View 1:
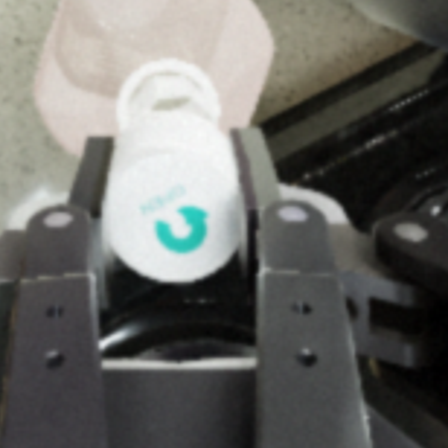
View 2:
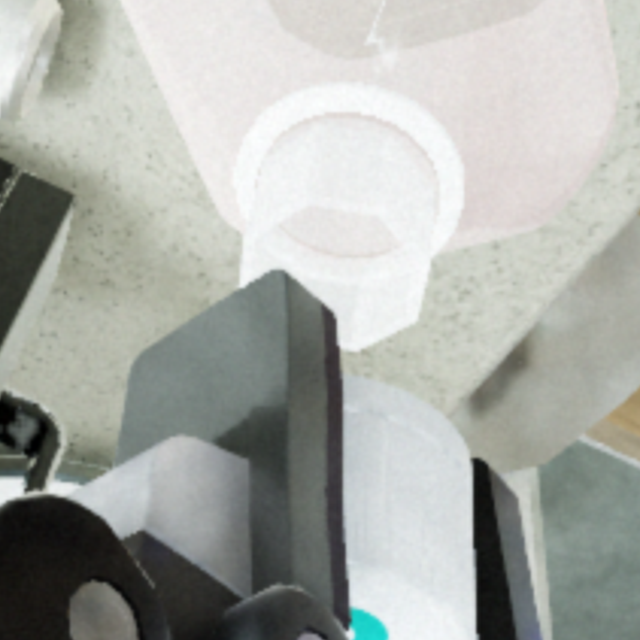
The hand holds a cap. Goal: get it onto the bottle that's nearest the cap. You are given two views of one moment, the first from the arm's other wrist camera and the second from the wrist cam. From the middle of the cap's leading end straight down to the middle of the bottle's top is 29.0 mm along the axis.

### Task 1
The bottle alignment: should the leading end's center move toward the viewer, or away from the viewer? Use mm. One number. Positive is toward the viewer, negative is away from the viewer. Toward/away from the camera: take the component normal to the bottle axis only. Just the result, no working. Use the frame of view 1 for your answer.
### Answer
-1.7
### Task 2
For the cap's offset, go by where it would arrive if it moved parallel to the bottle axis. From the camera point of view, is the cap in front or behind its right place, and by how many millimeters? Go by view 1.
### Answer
In front, 1.7 mm
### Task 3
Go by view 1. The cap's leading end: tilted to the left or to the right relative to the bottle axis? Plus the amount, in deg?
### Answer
right, 5°
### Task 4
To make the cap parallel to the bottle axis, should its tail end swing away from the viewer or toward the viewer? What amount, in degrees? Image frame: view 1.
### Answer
away, 3°
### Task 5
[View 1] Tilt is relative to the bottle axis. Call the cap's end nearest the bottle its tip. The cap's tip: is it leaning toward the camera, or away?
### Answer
away
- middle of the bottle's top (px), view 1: [176, 132]
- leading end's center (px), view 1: [173, 173]
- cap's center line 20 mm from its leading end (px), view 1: [174, 209]
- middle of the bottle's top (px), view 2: [331, 278]
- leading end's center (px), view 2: [324, 467]
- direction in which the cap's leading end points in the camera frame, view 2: [0.10, -0.70, 0.71]
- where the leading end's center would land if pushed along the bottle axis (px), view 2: [345, 301]
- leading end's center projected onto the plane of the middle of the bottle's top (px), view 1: [162, 130]
